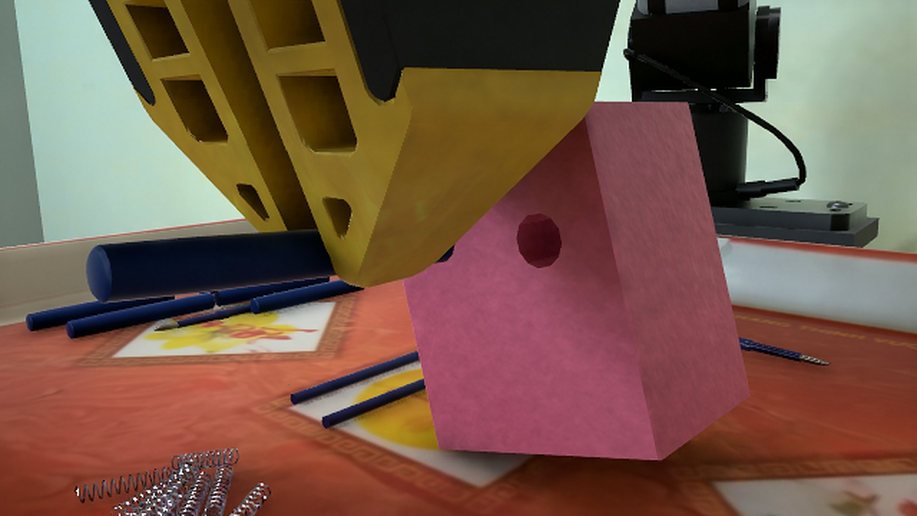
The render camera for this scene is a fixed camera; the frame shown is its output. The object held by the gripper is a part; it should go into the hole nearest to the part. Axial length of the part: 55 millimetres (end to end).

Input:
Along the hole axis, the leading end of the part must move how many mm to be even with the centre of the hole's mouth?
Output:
24 mm
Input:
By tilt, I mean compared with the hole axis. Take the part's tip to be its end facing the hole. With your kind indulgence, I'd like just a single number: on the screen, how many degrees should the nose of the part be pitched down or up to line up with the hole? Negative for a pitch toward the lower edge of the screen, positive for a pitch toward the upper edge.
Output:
+4°
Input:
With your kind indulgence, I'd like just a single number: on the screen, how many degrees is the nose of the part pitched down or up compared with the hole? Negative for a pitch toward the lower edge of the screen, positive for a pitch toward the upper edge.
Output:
-4°
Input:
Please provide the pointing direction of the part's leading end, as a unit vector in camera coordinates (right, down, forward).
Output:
[0.68, -0.08, 0.73]
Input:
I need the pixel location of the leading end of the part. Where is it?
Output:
[441, 241]
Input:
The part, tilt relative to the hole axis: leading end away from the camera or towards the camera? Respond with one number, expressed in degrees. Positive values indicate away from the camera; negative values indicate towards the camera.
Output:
1
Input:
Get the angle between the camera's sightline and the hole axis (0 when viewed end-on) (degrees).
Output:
38 deg
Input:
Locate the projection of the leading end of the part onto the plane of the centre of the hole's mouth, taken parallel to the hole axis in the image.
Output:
[530, 225]
